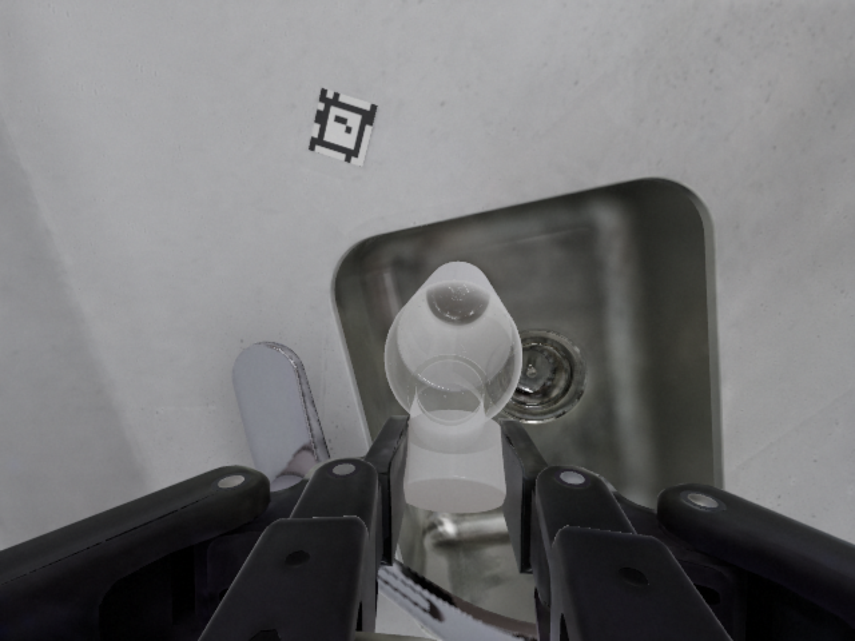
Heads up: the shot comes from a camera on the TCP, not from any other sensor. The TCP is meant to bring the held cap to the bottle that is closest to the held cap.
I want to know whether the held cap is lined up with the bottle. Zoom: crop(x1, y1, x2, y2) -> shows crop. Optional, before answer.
crop(330, 270, 600, 540)
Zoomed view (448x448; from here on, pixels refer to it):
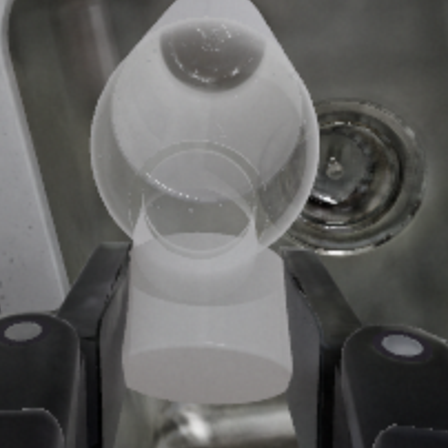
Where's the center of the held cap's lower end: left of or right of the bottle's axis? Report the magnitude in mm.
right, 2.0 mm
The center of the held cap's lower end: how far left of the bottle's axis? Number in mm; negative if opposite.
-2.0
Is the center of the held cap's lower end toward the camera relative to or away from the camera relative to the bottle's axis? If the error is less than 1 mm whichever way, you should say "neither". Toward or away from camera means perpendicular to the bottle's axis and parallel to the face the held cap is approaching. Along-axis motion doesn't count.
toward
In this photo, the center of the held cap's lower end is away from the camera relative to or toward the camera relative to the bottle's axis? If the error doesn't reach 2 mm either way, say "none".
toward
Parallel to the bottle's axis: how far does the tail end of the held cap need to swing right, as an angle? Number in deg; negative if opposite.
-2
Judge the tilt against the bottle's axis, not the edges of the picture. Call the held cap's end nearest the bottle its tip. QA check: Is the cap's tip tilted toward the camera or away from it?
The tip is tilted 34° toward the camera.
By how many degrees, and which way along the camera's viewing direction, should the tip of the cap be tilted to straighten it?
34° away from the camera
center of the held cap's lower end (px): (203, 273)
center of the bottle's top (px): (197, 209)
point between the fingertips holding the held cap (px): (202, 296)
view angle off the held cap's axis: 65 deg
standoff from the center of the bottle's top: 32.6 mm
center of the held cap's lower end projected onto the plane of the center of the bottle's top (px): (207, 198)
